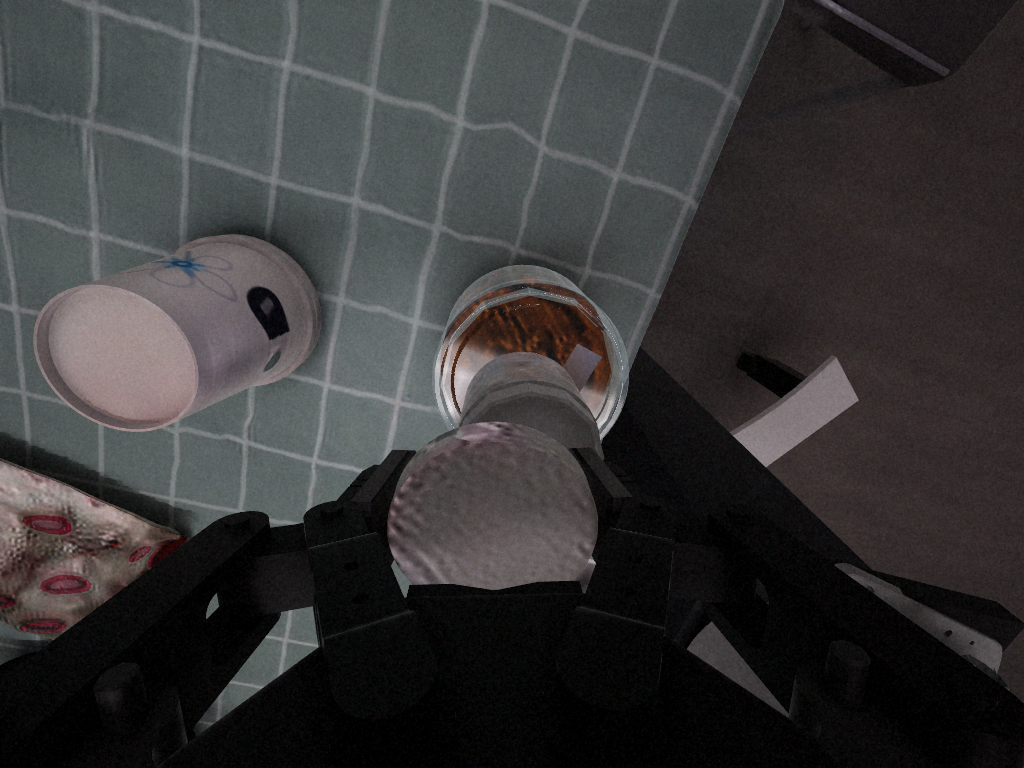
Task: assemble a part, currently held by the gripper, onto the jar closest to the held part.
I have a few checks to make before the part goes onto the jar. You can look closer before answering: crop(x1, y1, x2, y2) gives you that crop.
crop(260, 290, 640, 670)
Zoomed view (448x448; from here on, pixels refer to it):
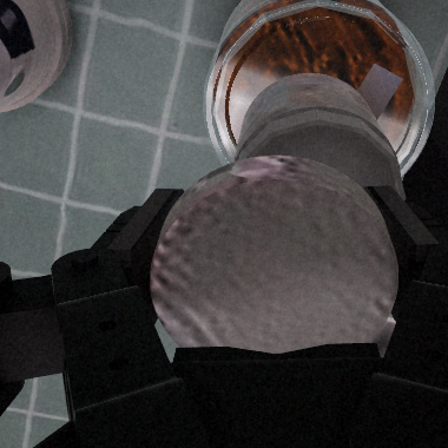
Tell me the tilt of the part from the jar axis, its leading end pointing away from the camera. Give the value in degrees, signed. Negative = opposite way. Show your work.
Leading end at (275, 258)
10 mm back along its center line: (275, 286)
If it were straight, that would be at (275, 286)
The difference has a component of 0.6 px further from the camera
At about 3.77 px/mm, that's 0.6 / 3.77 = 0.2 mm
Its back end leans asin(0.2 / 10) = 1° that way, so its leading end points nearer to the camera
Answer: -1
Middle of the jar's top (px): (318, 201)
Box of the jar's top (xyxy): [231, 121, 404, 273]
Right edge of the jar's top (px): (405, 194)
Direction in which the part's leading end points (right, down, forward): [-0.04, -0.37, 0.93]
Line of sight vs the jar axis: 30°
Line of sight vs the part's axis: 36°
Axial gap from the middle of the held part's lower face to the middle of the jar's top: 25.1 mm
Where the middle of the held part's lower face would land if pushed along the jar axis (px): (274, 204)
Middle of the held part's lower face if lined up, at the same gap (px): (326, 254)
